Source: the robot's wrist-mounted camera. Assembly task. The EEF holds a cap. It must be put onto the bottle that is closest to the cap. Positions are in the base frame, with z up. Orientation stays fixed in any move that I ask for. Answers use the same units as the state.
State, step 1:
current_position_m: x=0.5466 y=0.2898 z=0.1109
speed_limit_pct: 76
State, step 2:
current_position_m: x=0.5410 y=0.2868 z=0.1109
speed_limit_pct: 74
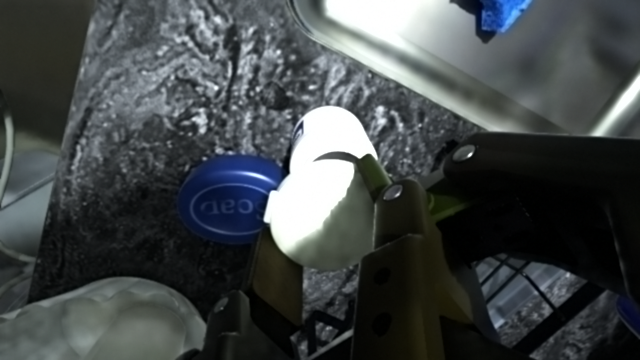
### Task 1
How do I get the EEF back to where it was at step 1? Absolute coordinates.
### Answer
x=0.5466 y=0.2898 z=0.1109

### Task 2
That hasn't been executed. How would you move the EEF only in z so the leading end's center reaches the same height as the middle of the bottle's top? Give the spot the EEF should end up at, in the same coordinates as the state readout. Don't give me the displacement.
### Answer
x=0.5410 y=0.2868 z=0.0640

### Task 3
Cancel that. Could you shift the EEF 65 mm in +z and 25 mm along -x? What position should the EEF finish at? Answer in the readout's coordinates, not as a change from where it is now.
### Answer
x=0.5160 y=0.2868 z=0.1759
